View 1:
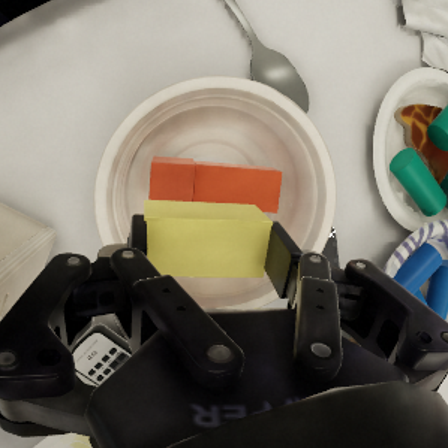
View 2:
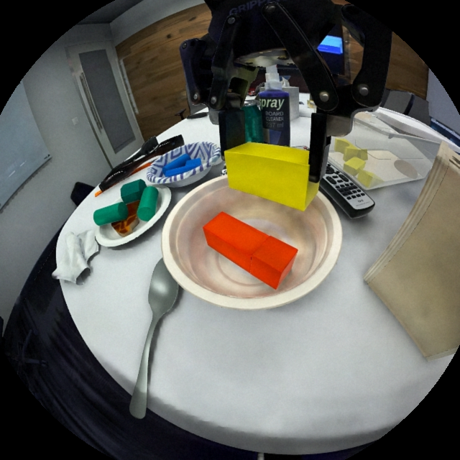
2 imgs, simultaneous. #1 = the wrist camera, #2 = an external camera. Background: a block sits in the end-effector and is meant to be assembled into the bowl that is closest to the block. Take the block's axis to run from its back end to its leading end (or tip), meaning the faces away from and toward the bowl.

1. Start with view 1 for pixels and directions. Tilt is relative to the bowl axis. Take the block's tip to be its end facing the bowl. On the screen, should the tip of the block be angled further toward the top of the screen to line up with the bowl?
No
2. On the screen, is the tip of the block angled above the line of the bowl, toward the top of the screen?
Yes
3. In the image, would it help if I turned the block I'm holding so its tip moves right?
Yes
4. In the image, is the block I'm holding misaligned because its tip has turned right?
No
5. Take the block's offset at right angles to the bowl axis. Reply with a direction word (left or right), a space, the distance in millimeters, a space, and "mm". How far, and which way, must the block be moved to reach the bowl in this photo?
right 17 mm
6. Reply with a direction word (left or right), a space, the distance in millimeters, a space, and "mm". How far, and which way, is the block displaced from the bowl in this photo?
left 17 mm
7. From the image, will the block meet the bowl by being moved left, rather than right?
No
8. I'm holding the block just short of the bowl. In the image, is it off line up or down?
down
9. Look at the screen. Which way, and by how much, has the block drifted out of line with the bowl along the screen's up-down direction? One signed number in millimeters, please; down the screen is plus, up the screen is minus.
+9 mm
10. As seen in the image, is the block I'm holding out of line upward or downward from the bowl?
downward
